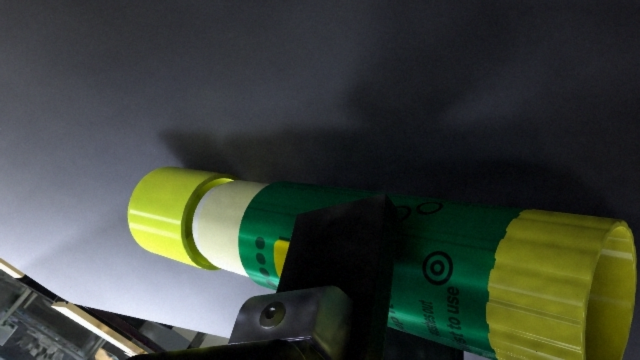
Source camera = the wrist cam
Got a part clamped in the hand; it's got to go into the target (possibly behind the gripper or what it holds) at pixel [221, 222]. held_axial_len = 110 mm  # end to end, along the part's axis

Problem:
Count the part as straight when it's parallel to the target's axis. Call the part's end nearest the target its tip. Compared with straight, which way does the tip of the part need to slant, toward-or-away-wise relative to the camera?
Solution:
Toward the camera
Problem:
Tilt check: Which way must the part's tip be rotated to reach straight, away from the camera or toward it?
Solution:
The tip must be rotated 4.5° toward the camera.
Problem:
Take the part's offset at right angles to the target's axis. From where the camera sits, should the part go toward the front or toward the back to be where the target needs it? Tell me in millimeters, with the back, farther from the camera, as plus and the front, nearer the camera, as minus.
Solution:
+1.7 mm
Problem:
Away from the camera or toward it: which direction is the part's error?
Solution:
Toward the camera.
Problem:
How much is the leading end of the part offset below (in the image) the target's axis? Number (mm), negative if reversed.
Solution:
-0.2
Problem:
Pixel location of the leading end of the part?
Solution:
(225, 222)
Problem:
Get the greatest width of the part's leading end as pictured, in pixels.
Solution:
81 px
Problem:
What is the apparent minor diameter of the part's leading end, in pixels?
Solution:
64 px
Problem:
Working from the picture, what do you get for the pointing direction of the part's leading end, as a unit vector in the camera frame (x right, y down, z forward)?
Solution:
[-0.73, -0.08, 0.68]
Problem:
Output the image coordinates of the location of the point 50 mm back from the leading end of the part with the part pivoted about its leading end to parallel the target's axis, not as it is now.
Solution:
(358, 252)
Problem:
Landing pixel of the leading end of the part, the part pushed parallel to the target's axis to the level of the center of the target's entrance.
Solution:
(217, 220)
